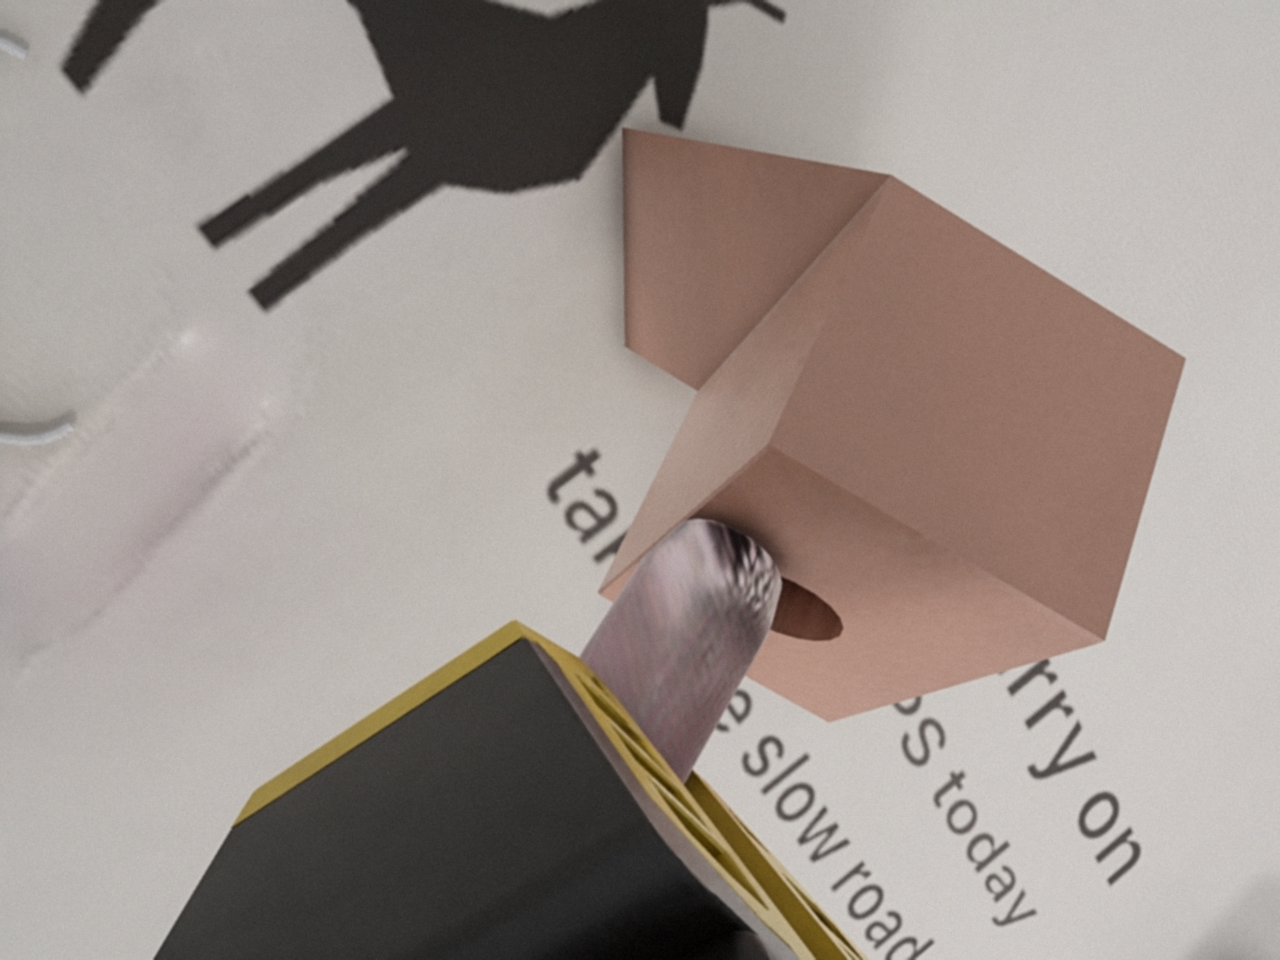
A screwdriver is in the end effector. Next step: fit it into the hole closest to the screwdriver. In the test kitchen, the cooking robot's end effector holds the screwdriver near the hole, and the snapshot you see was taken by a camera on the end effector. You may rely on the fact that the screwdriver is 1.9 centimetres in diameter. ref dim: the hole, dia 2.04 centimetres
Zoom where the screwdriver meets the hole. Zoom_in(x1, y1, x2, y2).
zoom_in(390, 410, 920, 940)
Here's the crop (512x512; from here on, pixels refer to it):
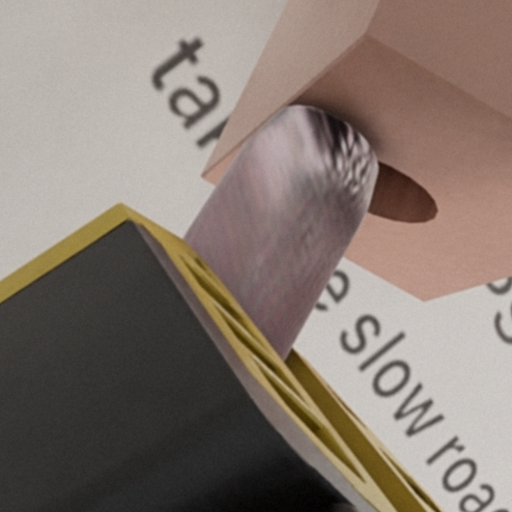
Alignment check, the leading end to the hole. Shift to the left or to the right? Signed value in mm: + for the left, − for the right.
-8.2
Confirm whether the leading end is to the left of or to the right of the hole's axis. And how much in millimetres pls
8.2 mm left
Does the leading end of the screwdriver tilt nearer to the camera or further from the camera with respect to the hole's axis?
Further
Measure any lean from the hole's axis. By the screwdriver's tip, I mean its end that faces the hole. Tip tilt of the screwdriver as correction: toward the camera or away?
As correction, the tip should be tilted 5° toward the camera.
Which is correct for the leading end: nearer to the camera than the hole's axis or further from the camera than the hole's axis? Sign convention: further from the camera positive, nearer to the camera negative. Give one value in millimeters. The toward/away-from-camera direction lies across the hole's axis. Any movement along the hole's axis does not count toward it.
-12.1
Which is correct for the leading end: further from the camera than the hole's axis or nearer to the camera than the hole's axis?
Nearer
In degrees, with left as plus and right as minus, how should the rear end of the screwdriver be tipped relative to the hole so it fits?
-6°
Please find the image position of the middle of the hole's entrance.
(371, 187)
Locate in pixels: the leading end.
(331, 135)
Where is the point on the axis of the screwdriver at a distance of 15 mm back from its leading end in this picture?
(279, 220)
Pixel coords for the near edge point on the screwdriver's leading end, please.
(341, 109)
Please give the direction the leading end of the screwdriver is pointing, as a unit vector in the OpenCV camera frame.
[0.49, -0.73, 0.47]
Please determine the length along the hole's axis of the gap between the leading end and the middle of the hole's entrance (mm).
0.1
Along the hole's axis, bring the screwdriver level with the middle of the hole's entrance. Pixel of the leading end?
(331, 134)
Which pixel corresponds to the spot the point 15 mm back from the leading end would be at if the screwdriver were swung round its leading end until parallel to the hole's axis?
(288, 228)
